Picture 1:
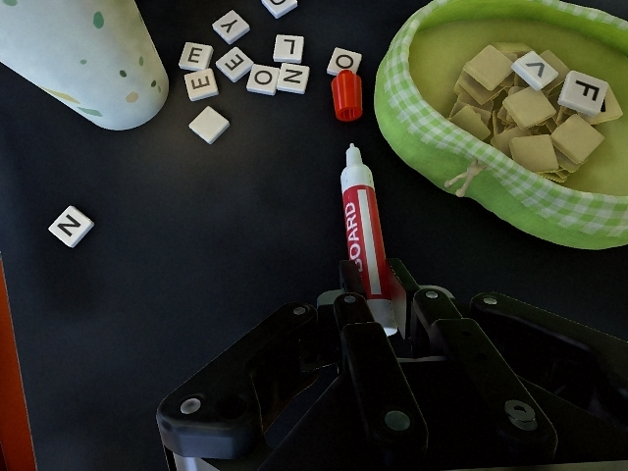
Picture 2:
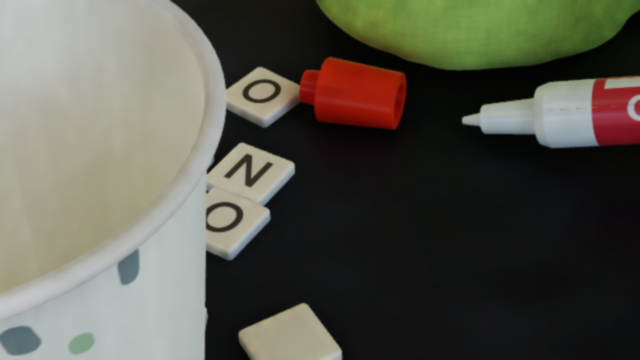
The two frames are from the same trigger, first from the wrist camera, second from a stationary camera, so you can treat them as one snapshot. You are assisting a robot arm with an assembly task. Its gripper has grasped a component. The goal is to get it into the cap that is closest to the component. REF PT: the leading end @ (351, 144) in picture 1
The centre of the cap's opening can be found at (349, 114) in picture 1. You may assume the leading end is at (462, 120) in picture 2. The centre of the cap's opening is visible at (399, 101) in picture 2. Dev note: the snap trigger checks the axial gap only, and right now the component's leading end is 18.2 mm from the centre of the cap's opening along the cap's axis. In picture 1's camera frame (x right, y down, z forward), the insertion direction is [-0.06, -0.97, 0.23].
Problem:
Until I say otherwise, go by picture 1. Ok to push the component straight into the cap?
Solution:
Not yet. Tilt the component's rear end 16° farther from the camera, pivoting on its leading end. Shift the component 4 mm closer to the camera. Then push it straight in.
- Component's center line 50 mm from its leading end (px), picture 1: (361, 212)
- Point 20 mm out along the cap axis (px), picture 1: (351, 143)
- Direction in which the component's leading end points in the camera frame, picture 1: [-0.05, -0.87, 0.49]
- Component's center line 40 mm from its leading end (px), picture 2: (606, 111)
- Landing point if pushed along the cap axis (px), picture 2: (399, 110)
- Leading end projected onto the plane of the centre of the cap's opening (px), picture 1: (349, 117)
